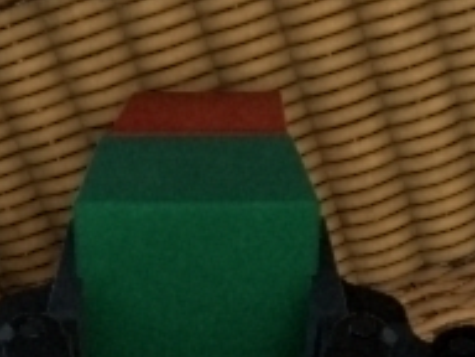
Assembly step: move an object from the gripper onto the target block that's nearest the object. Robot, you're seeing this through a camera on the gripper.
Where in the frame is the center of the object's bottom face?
[196, 220]
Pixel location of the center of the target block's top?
[199, 217]
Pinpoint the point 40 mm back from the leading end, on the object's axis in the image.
[196, 289]
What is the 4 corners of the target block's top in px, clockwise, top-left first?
[105, 132], [289, 130], [286, 296], [115, 295]
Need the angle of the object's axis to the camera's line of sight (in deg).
22°
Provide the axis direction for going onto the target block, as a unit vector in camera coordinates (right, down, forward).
[0.10, -0.26, 0.96]
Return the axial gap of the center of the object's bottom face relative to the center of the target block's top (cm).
0.84 cm
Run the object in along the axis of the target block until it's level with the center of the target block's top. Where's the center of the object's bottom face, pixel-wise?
[197, 209]
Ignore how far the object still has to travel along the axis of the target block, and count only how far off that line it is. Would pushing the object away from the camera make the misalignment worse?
No
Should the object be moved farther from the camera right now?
Yes
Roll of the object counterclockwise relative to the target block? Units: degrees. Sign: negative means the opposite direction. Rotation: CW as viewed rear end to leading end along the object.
-1
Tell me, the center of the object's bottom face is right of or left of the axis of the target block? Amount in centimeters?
Left, 0.07 cm
